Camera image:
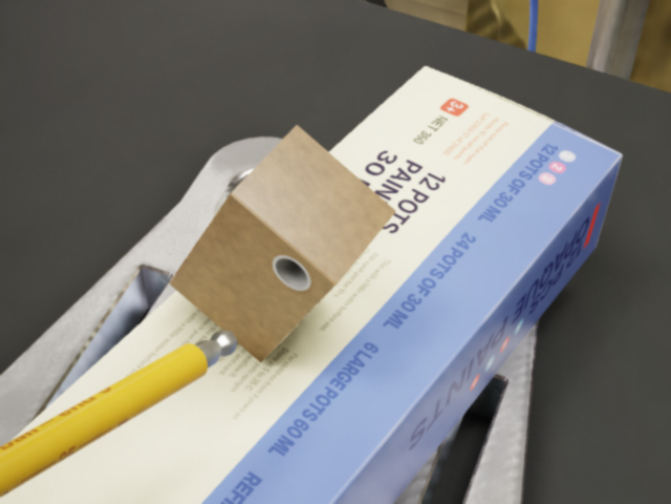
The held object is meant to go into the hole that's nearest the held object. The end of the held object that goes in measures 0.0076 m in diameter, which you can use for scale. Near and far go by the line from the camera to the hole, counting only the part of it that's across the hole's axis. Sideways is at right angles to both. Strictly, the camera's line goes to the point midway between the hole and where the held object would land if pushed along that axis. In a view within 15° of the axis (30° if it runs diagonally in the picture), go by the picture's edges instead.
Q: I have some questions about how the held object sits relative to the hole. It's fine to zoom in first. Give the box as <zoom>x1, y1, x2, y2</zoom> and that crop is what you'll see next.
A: <zoom>130, 240, 360, 470</zoom>
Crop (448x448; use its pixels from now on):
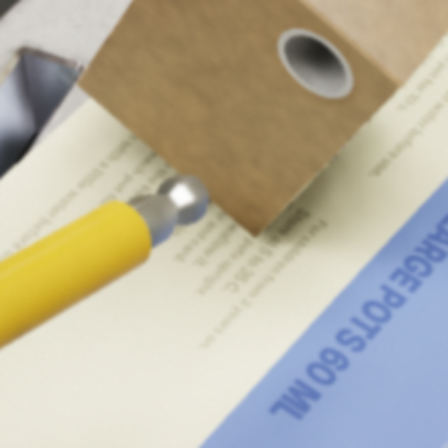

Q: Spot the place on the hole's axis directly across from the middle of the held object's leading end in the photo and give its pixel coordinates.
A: (201, 196)

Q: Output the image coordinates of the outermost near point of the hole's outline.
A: (329, 47)

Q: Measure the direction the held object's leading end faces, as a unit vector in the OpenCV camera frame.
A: [0.56, -0.31, 0.77]

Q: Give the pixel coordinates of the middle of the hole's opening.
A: (315, 63)

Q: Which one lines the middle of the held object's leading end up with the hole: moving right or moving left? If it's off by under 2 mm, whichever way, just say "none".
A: none

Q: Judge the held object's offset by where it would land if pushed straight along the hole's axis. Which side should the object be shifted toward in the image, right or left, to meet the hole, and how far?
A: Right, 1 mm

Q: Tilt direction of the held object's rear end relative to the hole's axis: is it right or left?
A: left

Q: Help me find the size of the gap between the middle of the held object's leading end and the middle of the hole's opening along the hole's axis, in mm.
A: 23 mm

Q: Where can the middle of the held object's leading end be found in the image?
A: (195, 192)

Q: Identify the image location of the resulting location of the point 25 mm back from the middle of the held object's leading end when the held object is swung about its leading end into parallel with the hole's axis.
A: (57, 352)

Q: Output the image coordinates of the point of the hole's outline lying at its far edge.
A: (301, 79)

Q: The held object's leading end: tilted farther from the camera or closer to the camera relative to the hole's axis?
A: farther

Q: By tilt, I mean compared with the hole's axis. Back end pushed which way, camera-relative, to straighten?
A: Away from the camera.

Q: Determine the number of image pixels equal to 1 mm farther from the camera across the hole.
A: 4.9

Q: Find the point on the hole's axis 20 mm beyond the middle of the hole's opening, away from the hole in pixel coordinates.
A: (217, 177)

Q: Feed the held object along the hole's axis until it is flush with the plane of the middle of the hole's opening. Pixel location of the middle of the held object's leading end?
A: (309, 60)

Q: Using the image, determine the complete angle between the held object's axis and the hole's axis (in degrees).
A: 20°
